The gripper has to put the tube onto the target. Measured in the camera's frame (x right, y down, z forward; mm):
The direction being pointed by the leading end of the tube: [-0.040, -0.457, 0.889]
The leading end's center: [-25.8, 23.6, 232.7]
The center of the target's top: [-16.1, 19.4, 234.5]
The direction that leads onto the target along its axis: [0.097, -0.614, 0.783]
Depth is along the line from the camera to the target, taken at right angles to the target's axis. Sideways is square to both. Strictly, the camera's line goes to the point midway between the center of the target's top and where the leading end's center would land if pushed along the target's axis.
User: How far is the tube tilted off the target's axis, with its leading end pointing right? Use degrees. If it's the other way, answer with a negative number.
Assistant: -5.1
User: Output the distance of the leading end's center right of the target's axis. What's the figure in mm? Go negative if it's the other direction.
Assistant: -8
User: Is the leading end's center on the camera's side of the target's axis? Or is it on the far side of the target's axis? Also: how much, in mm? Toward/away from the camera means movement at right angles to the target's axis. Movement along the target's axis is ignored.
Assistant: Far side, 4 mm
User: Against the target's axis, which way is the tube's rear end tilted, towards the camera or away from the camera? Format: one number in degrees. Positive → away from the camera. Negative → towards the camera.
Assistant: -12.4
